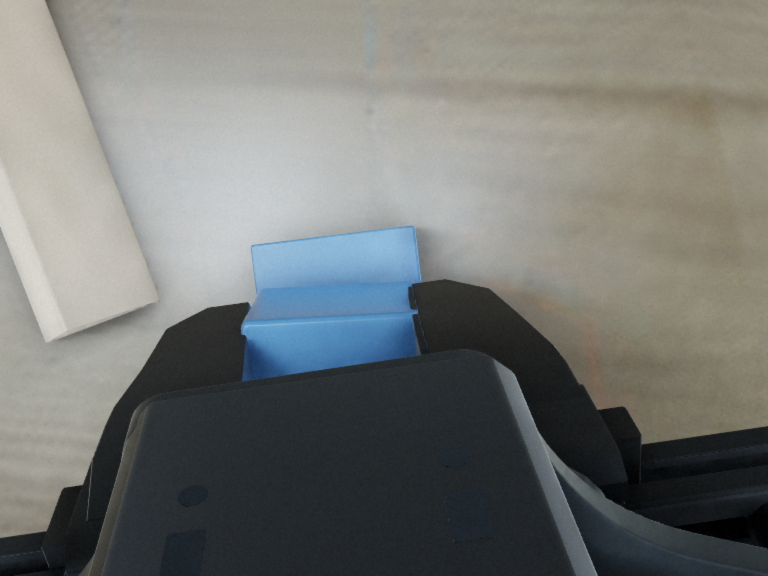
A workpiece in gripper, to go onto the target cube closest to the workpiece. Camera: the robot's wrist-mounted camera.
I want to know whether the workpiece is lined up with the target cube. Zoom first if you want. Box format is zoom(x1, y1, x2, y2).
zoom(140, 150, 560, 570)
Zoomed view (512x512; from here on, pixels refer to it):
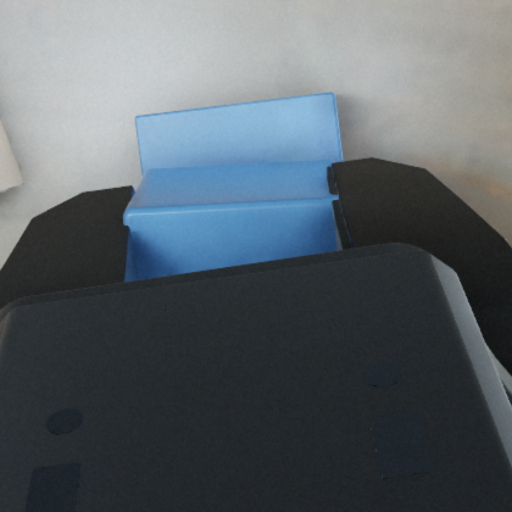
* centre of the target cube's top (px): [246, 206]
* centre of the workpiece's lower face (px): [246, 262]
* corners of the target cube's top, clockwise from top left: [133, 115], [335, 90], [359, 298], [159, 321]
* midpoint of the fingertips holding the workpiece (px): [243, 251]
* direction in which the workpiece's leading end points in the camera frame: [-0.06, -0.15, 0.99]
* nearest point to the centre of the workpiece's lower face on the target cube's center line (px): [244, 208]
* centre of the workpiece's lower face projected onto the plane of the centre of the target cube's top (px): [248, 259]
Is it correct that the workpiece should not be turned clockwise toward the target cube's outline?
Yes
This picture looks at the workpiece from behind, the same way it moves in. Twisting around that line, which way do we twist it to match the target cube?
Counterclockwise.
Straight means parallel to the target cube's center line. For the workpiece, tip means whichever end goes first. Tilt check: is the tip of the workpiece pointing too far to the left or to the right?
left
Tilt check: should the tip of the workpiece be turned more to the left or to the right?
right
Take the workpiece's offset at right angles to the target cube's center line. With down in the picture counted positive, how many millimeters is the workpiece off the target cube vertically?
8 mm
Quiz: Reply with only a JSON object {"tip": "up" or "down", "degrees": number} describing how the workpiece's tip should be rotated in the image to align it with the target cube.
{"tip": "down", "degrees": 5}
